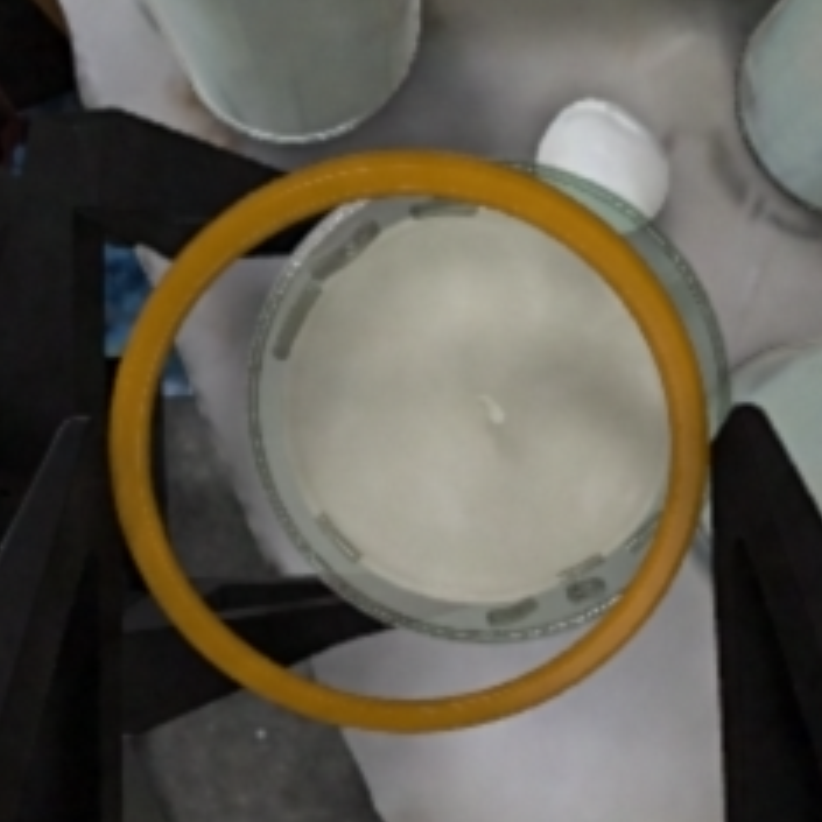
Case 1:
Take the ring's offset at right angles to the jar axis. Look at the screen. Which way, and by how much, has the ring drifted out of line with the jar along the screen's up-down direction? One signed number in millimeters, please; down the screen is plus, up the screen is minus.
+7 mm
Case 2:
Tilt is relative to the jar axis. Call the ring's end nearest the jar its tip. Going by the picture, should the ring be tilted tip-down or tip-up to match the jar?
tip-down
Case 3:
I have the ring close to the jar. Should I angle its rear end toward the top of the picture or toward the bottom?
Top
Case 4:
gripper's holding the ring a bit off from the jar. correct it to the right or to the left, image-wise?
to the right
